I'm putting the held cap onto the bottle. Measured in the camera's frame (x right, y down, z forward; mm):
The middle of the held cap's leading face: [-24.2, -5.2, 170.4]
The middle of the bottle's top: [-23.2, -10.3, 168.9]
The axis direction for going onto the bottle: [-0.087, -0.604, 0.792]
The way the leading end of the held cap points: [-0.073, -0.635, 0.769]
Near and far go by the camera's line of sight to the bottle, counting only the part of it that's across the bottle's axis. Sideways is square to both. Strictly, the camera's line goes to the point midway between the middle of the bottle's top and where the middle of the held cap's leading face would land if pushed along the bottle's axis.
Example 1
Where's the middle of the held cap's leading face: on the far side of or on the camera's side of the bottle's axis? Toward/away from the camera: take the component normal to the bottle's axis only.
far side

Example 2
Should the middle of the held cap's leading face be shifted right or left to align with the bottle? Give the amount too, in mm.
right, 0.5 mm

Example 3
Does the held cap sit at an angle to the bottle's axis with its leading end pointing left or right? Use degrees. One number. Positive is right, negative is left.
+1

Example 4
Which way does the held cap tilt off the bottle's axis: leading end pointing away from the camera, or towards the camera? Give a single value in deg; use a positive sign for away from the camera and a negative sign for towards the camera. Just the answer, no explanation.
-2
